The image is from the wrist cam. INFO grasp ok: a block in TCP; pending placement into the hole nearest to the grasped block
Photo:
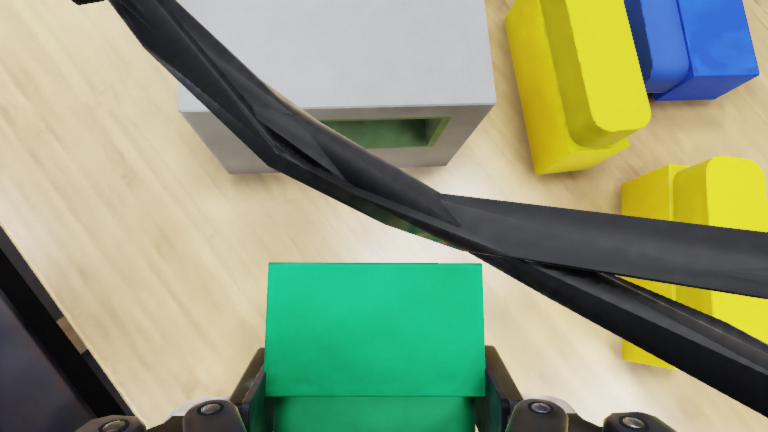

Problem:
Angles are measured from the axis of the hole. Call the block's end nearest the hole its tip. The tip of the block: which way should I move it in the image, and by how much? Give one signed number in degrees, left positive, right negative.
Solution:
4°
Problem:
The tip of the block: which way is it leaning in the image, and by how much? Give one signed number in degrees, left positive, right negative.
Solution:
-4°
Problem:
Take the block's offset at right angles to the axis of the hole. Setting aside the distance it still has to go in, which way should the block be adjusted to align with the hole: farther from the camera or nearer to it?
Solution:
Farther
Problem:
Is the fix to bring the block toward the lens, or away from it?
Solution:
Away from the lens, 32.8 mm.
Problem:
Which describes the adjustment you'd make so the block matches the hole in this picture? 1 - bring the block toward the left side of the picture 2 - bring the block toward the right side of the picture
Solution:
1
